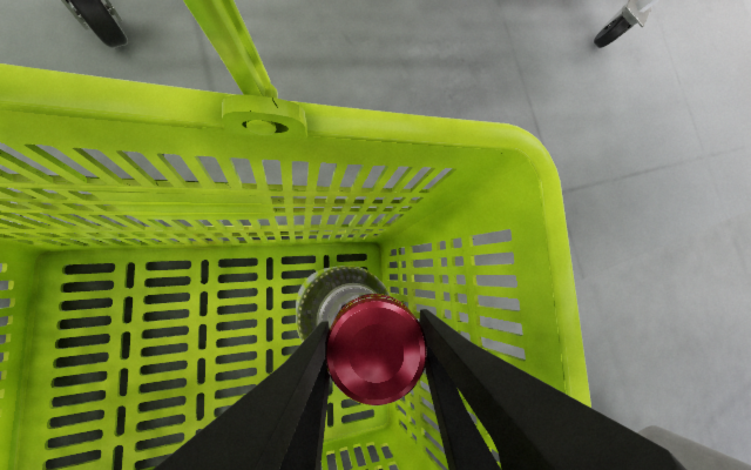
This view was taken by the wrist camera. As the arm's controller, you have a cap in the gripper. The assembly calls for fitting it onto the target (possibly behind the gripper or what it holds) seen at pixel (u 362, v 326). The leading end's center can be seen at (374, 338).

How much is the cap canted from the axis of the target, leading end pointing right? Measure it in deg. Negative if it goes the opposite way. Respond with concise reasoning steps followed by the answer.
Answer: Leading end at (374, 338)
20 mm back along its center line: (376, 353)
If it were straight, that would be at (390, 351)
The difference has a component of 13.6 px left
At about 2.62 px/mm, that's 13.6 / 2.62 = 5.2 mm
Its tail end leans asin(5.2 / 20) = 15° that way, so its leading end points right
Answer: +15
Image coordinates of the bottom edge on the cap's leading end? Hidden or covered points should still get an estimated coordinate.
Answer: (374, 385)
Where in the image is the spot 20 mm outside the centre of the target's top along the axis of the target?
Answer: (372, 335)
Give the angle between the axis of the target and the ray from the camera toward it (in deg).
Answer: 18
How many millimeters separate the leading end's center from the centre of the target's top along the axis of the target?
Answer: 23.3 mm
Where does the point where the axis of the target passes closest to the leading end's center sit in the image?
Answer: (375, 337)
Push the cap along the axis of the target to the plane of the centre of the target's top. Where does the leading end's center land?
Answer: (361, 327)
